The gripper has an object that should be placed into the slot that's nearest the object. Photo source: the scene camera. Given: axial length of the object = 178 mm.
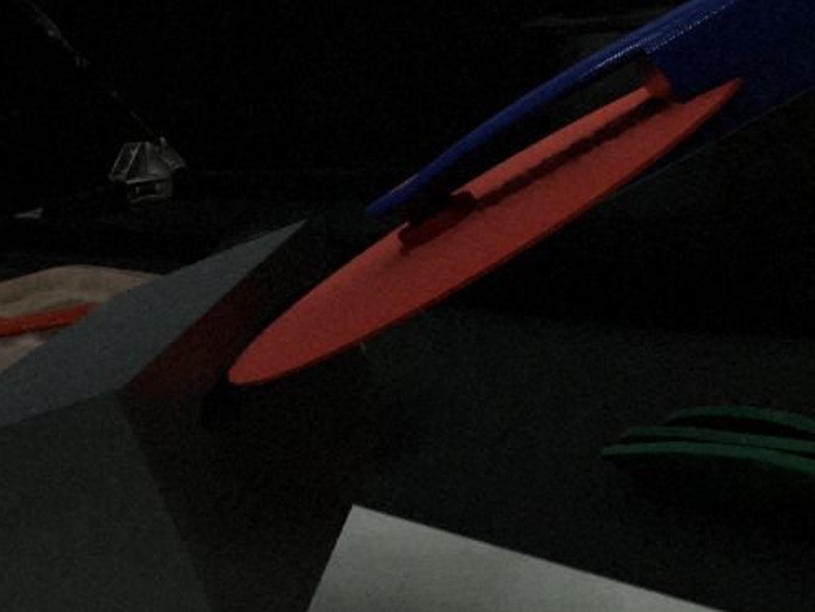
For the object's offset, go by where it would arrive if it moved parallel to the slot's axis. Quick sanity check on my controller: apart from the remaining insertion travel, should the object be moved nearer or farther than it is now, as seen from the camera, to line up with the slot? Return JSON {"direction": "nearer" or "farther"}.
{"direction": "farther"}
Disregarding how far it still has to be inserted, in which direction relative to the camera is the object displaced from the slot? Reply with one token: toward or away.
toward
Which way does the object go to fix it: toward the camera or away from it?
Away from the camera, 18.8 mm.
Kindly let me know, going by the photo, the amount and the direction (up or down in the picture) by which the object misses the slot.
Down, 1.7 mm
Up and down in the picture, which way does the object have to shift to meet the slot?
Up
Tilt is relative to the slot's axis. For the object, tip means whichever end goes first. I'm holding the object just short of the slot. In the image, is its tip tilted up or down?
Down
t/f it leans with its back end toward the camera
false
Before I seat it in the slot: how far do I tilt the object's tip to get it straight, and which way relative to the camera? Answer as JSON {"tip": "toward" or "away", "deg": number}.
{"tip": "away", "deg": 8}
